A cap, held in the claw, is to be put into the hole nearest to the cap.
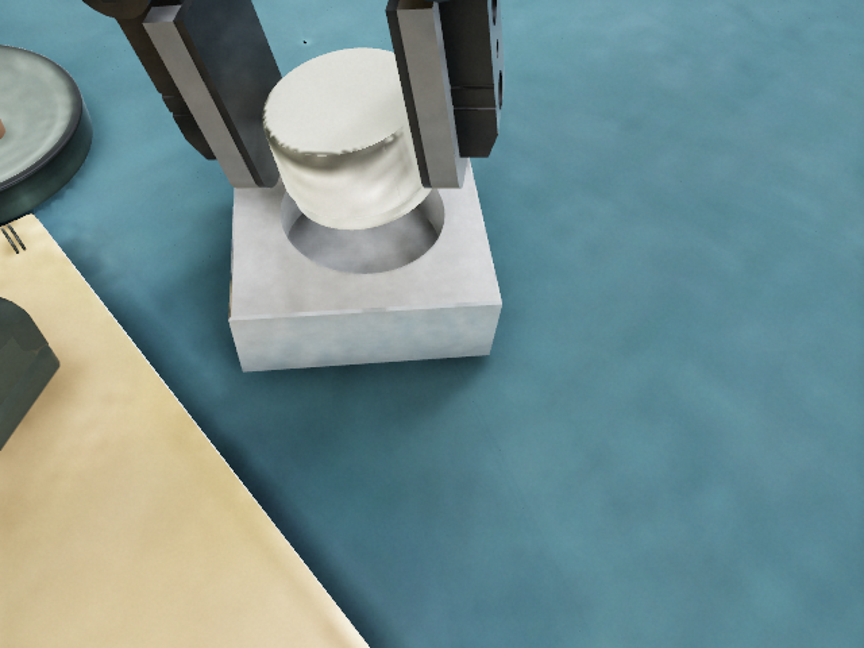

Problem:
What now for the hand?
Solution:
Tilt the cap's top 13° to the right, pivoting on its lower end. Shift the cap 4.0 mm nearer to the camera. Then push it straight in.
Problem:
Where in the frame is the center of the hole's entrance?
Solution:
[363, 210]
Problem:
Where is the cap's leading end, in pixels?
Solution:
[365, 174]
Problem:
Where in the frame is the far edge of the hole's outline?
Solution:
[363, 154]
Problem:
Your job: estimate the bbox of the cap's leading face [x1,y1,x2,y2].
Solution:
[292, 123, 439, 231]
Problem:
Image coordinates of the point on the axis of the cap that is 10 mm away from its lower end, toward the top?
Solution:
[353, 135]
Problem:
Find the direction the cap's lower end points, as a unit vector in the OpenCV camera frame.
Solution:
[0.15, 0.56, 0.82]
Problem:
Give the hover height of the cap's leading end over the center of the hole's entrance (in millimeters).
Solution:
6.1
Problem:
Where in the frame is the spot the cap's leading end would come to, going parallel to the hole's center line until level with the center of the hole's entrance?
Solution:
[365, 196]
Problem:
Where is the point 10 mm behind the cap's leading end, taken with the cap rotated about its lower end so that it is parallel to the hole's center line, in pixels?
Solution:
[365, 134]
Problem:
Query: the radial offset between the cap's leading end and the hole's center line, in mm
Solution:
4.0
